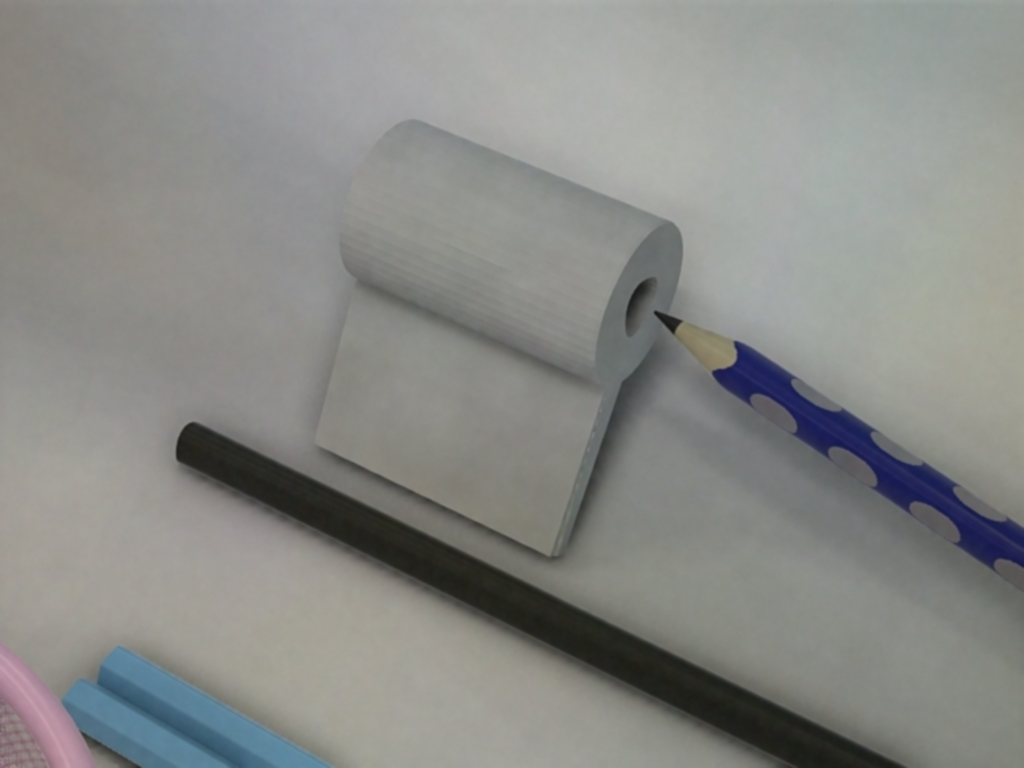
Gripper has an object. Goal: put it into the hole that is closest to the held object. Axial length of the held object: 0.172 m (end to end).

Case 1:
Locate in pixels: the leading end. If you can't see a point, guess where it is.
(654, 311)
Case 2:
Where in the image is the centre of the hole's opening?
(640, 305)
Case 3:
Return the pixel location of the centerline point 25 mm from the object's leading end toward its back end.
(790, 403)
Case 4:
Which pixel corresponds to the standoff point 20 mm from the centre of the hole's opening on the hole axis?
(761, 356)
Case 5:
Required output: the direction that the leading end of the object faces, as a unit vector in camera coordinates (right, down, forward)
[-0.74, -0.53, 0.41]
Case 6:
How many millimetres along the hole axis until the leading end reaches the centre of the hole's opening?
2.6 mm
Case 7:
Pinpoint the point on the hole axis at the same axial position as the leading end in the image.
(655, 312)
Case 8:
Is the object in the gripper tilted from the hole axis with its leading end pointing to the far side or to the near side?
far side
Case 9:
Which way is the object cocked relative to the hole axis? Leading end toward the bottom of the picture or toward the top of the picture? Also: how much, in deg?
10 degrees up
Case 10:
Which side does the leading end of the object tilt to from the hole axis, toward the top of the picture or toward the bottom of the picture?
up
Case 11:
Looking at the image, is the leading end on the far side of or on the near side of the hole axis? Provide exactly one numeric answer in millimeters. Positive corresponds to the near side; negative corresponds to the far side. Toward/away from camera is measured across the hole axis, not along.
+0.5
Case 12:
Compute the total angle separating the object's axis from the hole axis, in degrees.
11
